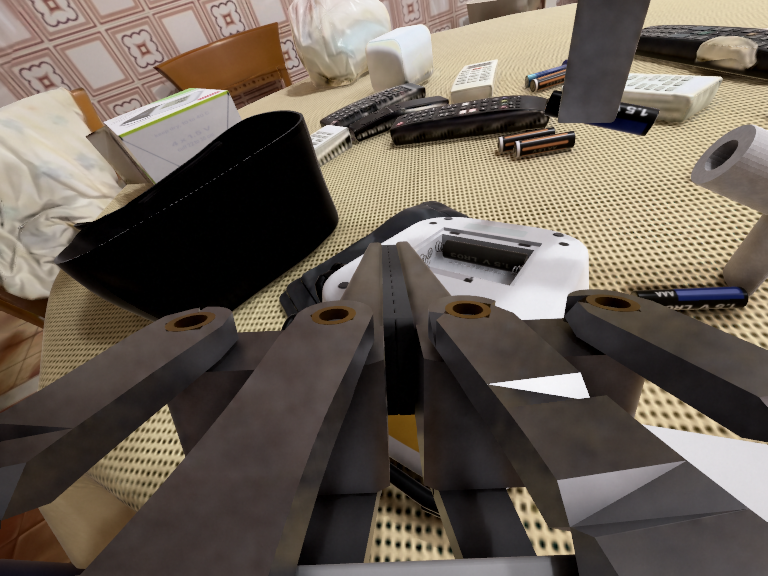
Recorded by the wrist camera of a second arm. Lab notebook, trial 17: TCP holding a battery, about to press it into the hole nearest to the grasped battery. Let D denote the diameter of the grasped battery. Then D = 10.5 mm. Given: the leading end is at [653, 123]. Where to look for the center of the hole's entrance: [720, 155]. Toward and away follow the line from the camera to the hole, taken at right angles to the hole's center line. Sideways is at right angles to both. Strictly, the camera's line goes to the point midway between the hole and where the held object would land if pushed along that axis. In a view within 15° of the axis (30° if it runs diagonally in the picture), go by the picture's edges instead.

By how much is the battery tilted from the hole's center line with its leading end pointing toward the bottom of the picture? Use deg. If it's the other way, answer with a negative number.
-11
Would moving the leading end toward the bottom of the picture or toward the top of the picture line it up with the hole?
down
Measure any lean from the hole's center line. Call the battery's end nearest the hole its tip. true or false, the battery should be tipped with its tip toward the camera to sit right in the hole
false
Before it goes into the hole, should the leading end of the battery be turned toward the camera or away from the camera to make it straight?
away
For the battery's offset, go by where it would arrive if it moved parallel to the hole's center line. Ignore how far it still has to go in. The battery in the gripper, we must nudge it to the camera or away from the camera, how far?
To the camera, 2 mm.
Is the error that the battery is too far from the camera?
Yes
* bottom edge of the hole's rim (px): [706, 170]
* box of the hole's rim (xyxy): [704, 139, 738, 170]
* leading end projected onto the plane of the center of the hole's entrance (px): [720, 151]
